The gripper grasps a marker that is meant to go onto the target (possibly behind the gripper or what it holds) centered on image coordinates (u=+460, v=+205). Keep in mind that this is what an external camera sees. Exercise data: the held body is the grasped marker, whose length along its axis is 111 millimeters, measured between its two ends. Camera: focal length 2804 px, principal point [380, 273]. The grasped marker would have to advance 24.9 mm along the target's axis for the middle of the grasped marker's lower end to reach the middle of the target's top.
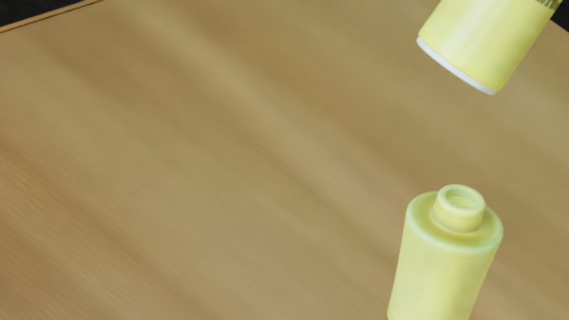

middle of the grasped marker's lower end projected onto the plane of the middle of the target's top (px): [423, 177]
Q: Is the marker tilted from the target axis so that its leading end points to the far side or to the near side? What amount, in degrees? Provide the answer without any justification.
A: near side, 24.5 degrees
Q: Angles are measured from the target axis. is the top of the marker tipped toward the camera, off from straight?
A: no
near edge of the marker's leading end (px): [458, 78]
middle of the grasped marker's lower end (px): [454, 68]
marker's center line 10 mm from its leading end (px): [486, 23]
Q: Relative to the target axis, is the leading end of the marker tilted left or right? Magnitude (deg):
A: left, 18.8 degrees
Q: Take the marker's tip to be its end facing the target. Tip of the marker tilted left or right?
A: Left
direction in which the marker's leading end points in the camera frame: [-0.57, 0.80, 0.19]
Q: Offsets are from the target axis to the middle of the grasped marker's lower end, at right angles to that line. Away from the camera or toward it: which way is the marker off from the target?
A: away
